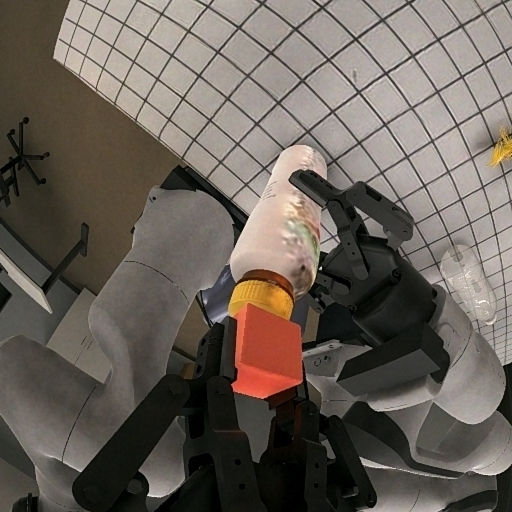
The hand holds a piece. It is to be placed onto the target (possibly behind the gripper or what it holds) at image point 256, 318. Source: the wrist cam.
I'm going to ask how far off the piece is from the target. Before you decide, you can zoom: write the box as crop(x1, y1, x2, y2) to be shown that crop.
crop(190, 270, 330, 410)
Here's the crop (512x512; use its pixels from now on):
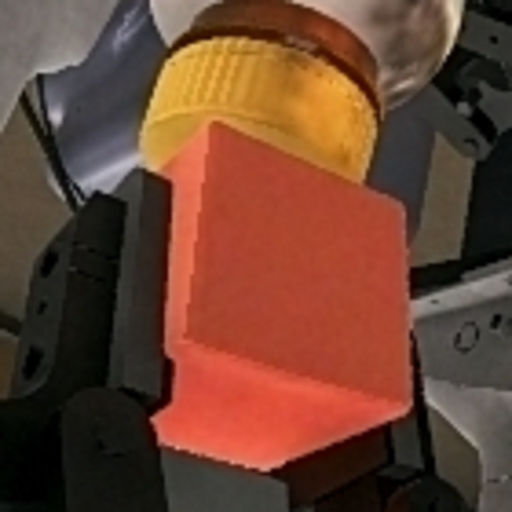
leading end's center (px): (249,213)
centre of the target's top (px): (244,178)
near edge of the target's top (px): (261,122)
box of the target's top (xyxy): [139, 113, 354, 233]
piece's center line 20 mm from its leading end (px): (240,325)
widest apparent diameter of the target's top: 224 px
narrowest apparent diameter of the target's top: 105 px
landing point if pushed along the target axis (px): (263,168)
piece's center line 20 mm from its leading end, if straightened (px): (213,327)
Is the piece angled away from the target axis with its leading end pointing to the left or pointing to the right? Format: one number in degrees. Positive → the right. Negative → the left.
-10
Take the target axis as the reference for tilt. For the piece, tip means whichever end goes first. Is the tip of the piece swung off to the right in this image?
No.
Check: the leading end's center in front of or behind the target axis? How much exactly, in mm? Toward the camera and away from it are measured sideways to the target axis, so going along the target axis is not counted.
5.2 mm in front
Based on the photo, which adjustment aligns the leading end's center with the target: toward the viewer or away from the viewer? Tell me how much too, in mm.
5.2 mm away
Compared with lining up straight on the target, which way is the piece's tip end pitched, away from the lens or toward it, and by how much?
Away from the lens, 8°
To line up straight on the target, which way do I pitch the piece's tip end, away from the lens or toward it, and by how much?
Toward the lens, 8°
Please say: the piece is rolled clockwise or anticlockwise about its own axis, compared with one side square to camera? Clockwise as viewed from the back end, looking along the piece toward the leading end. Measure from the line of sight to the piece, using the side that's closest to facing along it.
clockwise
